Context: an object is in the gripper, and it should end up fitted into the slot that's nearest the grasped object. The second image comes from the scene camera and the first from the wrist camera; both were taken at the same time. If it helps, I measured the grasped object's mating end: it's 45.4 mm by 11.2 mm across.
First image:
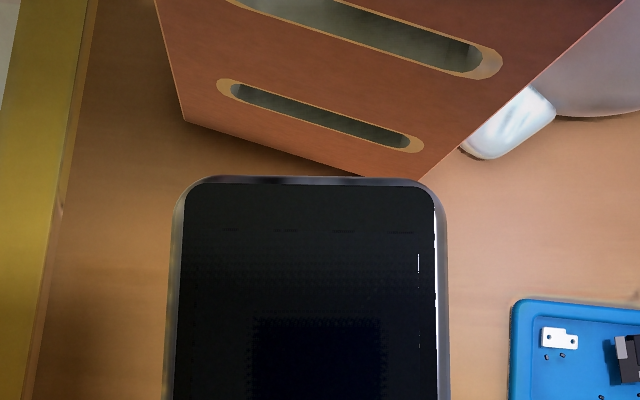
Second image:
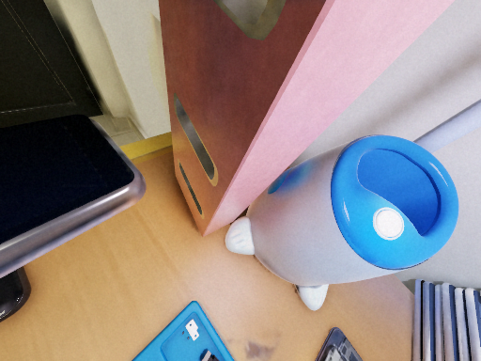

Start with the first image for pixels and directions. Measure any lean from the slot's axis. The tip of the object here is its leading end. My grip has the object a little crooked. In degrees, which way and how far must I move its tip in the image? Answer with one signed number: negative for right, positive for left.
-15°
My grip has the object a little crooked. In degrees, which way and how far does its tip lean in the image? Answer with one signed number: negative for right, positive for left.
15°
